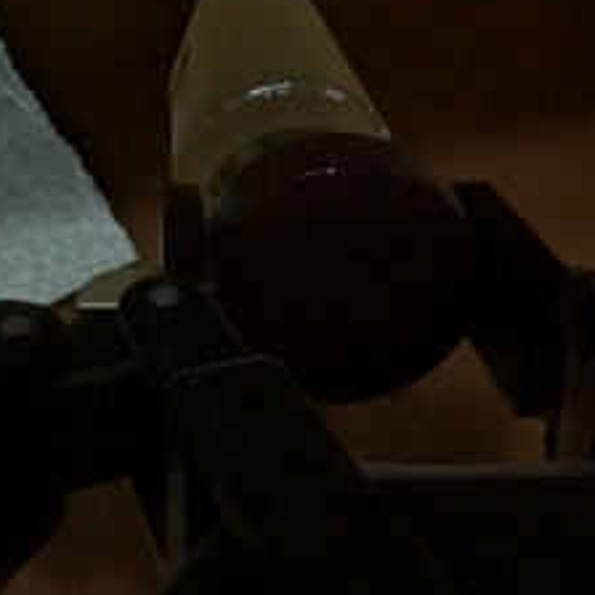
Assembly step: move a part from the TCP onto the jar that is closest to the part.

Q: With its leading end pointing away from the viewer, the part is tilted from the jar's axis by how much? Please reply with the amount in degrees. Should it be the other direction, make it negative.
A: -0.6
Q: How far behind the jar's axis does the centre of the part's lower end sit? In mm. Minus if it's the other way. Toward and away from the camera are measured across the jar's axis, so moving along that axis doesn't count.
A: 3.8
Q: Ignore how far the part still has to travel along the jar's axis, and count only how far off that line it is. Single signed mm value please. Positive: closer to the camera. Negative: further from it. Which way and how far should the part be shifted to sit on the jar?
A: 3.8
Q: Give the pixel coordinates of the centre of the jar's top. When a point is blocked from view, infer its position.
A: [298, 217]
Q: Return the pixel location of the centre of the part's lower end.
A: [330, 250]
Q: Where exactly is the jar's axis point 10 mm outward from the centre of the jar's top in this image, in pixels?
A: [307, 248]
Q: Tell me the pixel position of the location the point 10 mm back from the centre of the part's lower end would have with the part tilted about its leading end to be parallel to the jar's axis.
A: [342, 284]
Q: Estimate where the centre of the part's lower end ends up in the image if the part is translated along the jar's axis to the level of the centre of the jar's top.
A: [322, 230]
